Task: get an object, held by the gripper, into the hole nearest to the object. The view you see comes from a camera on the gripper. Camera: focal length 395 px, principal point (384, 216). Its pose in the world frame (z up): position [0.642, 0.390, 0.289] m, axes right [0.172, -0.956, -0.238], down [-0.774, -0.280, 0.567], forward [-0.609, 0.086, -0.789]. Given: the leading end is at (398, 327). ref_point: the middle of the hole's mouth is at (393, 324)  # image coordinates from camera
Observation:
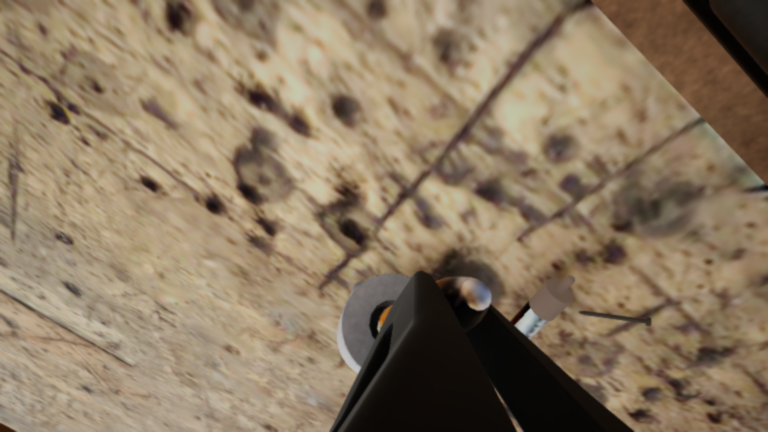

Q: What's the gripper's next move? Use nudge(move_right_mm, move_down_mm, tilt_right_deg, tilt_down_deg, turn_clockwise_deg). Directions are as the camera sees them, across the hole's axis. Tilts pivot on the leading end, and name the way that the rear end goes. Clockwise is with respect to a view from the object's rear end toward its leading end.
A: nudge(-0.6, -1.6, -9, 1, 0)
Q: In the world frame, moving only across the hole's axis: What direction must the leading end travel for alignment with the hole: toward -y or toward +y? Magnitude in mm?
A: +y, 1.1 mm
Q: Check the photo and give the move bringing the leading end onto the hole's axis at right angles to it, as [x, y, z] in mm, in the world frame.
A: [0.8, 1.1, -1.1]
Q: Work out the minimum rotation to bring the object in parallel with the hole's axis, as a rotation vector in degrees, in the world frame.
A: [-4, -4, 7]
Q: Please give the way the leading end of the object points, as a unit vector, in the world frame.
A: [-0.87, 0.25, -0.41]
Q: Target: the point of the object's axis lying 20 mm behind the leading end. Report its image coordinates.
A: (424, 317)
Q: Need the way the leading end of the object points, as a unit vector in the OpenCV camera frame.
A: [-0.30, 0.37, 0.88]
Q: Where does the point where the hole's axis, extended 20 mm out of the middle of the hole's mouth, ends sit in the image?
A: (405, 315)
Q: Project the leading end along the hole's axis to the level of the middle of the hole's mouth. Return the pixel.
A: (395, 329)
